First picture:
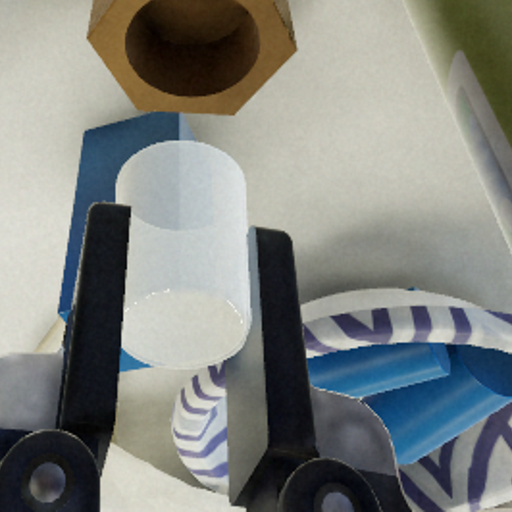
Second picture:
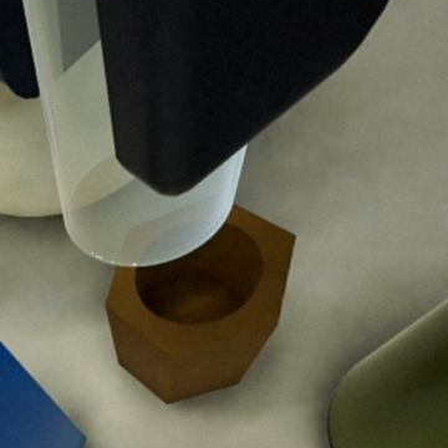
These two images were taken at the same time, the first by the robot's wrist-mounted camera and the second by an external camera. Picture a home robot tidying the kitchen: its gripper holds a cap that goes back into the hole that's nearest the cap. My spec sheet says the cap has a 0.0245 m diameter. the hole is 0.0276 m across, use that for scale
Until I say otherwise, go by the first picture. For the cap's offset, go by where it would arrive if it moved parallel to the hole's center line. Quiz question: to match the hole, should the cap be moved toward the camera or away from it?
Toward it
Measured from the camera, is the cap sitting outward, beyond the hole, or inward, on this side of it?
Outward
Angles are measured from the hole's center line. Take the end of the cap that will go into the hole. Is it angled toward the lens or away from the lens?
Away from the lens
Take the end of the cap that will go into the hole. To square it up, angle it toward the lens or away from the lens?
Toward the lens
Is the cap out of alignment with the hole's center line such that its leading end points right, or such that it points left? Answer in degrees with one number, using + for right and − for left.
-0.6
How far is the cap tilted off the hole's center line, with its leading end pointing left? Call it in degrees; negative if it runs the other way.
0.6
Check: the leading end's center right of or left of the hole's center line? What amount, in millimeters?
2.4 mm left
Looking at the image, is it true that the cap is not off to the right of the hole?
Yes
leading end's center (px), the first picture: (180,188)
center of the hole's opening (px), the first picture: (192,46)
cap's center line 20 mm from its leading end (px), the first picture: (181,273)
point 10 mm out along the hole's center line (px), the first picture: (192,76)
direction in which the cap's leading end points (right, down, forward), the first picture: [0.02, -0.60, 0.80]
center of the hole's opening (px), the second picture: (195,270)
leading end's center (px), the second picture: (144,199)
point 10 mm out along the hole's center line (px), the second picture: (202,232)
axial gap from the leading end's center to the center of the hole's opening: 26.2 mm
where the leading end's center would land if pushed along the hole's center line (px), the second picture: (147,311)
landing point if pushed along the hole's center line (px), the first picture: (181,98)
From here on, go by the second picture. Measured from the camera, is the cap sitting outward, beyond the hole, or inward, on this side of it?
Inward
